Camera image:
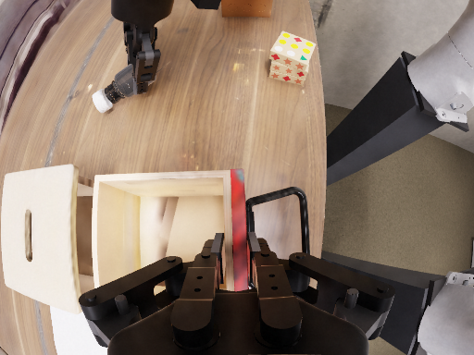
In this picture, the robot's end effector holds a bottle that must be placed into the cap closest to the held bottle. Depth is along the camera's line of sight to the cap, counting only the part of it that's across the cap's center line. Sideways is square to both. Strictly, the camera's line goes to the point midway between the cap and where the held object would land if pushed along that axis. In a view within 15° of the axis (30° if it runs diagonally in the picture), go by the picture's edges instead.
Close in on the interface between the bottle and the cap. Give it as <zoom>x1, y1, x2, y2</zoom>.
<zoom>80, 40, 180, 140</zoom>
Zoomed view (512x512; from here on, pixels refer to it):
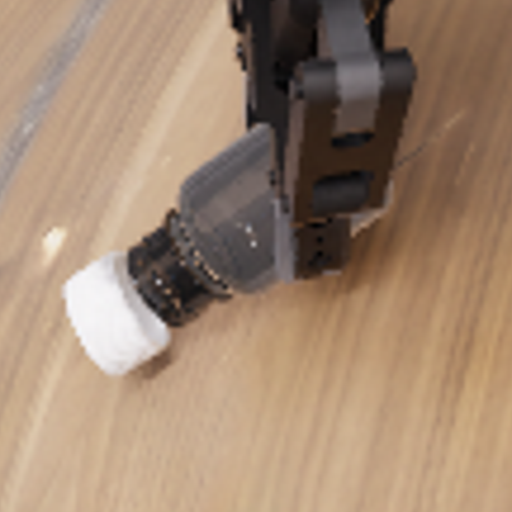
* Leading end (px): [156, 288]
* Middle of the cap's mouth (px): [140, 298]
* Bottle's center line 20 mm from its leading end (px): [203, 251]
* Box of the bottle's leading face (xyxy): [124, 247, 187, 330]
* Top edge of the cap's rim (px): [117, 253]
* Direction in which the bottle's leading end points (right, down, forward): [-0.88, 0.47, 0.08]
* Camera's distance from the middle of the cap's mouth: 37.2 cm
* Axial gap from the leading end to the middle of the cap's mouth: 5.5 mm
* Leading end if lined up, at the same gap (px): [155, 289]
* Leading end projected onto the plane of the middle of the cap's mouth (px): [142, 297]
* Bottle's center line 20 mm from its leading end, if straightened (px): [209, 257]
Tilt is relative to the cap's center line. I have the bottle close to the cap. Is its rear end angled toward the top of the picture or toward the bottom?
Top
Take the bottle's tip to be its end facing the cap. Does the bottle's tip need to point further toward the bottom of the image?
No
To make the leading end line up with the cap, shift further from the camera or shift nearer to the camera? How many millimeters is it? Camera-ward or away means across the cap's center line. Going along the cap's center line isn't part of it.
Unclear from this view: probably between 9.0 mm nearer and 15.0 mm further. A closer look or another angle would help.
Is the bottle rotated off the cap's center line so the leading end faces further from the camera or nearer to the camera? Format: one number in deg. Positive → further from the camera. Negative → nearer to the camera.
8
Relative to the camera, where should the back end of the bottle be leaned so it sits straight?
Away from the camera
